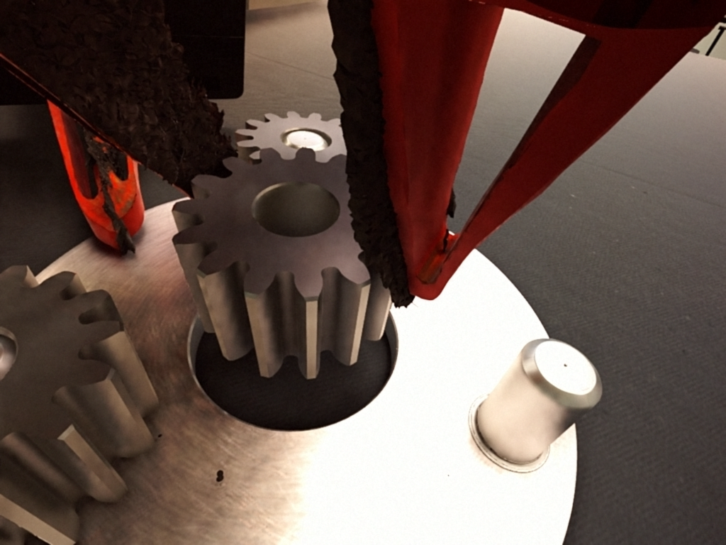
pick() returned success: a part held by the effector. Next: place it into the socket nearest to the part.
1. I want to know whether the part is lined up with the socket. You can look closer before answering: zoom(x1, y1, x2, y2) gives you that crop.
zoom(140, 110, 550, 520)
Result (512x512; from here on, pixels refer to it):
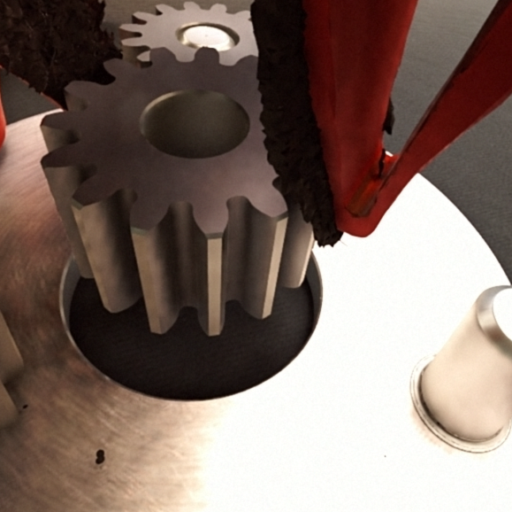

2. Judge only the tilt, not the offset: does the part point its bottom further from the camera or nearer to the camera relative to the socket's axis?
further

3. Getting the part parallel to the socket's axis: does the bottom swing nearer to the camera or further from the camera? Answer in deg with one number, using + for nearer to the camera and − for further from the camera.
4

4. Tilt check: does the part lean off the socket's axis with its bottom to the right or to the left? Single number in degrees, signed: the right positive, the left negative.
2

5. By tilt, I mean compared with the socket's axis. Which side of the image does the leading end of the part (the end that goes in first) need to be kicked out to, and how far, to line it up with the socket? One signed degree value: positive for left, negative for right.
2°

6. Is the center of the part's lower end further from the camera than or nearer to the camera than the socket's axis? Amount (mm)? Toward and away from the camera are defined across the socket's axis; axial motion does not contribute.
further, 0.3 mm

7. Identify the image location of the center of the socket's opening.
(197, 274)

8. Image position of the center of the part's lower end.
(199, 230)

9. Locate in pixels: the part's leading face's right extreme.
(312, 230)

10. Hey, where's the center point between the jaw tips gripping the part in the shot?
(200, 173)

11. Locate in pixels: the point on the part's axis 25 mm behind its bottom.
(195, 122)

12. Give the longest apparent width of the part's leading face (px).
236 px

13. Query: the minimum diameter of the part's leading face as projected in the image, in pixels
183 px

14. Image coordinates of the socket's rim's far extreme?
(200, 189)

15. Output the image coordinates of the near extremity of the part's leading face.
(196, 338)

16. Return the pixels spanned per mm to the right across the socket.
5.0

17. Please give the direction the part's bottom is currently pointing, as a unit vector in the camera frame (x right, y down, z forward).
[-0.10, 0.67, 0.74]

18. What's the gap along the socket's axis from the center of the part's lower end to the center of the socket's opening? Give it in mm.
12.8 mm

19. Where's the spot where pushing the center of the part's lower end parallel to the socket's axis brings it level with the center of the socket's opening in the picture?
(198, 273)

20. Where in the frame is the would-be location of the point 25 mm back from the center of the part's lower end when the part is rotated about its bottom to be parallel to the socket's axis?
(202, 115)
